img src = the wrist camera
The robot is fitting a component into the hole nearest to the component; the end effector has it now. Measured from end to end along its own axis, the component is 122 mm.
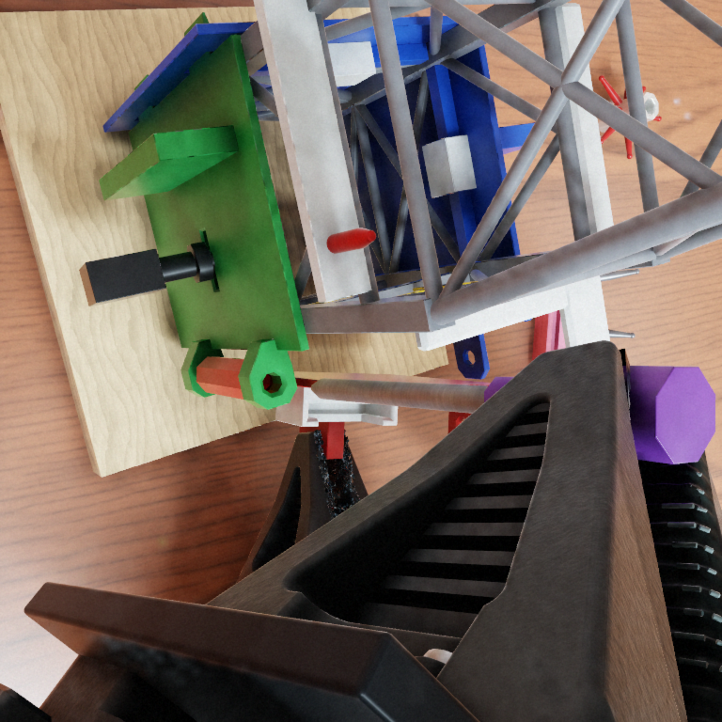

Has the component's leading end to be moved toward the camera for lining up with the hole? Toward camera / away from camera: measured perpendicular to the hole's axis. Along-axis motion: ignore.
No

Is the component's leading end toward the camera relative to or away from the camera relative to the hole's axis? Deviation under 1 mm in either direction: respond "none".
Toward

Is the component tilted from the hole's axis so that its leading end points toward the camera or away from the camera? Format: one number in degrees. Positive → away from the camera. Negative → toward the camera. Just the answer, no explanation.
-1

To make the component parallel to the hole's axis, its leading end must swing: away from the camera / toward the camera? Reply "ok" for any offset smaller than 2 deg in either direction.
ok

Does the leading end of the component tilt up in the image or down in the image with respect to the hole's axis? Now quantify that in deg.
Down, 1 deg
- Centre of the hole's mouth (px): (273, 382)
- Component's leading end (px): (313, 387)
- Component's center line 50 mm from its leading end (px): (414, 395)
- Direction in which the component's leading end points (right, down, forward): [-0.53, 0.00, 0.85]
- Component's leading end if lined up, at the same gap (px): (318, 388)
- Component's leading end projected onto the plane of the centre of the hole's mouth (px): (269, 382)
